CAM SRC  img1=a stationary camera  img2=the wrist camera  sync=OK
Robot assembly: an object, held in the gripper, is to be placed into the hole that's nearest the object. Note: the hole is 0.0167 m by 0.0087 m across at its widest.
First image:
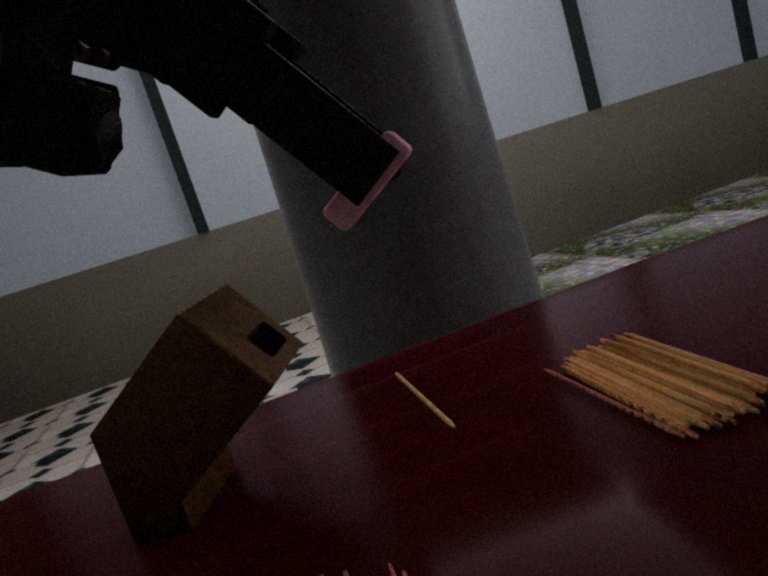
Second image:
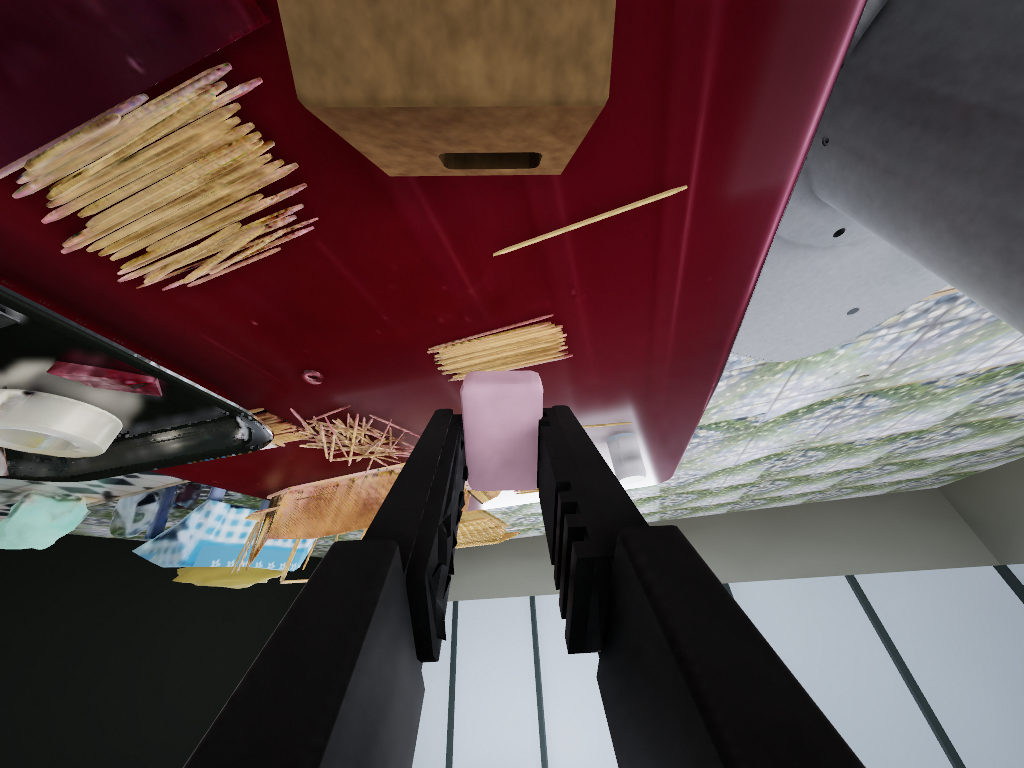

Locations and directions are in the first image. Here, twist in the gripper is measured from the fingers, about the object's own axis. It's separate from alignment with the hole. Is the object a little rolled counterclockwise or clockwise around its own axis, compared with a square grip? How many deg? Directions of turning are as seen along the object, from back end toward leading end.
counterclockwise, 2°
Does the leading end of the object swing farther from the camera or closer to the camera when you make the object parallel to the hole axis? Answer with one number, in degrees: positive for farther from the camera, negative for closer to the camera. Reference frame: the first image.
0
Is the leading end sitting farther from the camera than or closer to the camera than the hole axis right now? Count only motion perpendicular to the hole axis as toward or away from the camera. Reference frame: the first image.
farther
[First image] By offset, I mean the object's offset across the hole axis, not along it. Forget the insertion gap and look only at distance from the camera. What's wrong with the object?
Too far from the camera.
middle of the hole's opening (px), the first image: (267, 338)
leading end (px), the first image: (336, 220)
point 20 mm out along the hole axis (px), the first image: (311, 281)
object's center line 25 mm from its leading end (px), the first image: (399, 142)
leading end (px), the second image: (501, 375)
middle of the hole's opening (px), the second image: (491, 161)
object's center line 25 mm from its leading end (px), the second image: (504, 477)
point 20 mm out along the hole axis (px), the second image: (495, 285)
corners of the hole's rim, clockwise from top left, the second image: (436, 153), (543, 152), (537, 168), (445, 169)
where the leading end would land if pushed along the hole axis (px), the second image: (494, 152)
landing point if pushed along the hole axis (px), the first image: (255, 327)
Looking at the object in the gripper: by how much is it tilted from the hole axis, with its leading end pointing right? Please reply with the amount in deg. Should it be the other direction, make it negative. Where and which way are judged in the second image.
0
